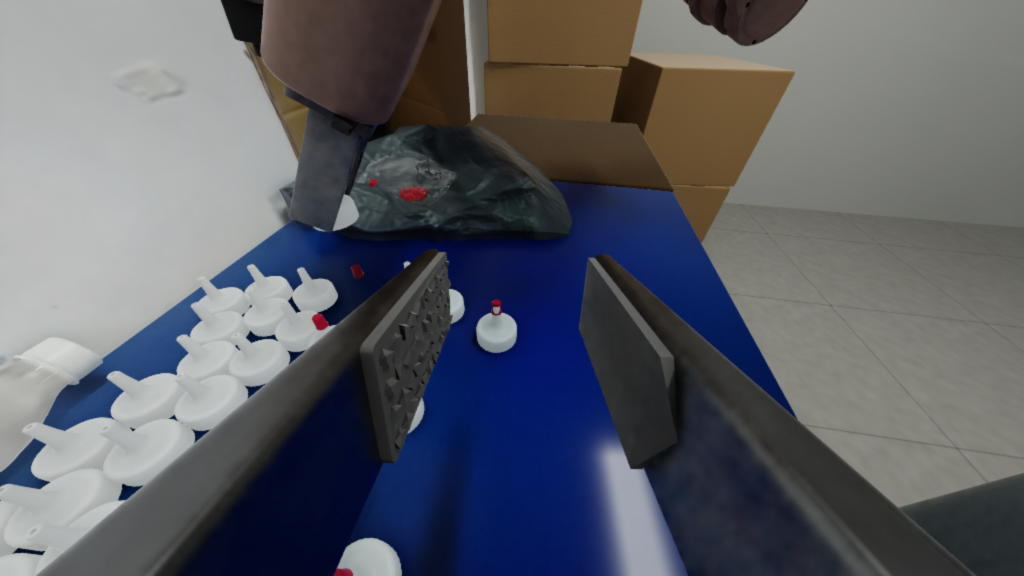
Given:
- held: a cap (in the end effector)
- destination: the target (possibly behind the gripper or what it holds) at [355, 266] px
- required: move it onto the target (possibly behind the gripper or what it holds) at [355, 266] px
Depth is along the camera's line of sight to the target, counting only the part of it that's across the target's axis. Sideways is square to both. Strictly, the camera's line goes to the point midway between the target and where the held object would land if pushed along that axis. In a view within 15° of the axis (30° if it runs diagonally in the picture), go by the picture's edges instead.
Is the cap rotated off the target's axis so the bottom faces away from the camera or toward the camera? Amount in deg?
away, 1°
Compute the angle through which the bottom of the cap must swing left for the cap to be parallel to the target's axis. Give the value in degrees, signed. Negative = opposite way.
2
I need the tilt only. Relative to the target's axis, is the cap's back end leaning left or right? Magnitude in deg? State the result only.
left, 2°
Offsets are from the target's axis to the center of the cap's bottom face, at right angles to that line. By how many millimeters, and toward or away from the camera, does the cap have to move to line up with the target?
6.1 mm toward the camera.
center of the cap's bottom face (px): (336, 219)
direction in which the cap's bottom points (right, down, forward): [0.00, 0.71, 0.70]
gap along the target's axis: 41.6 mm
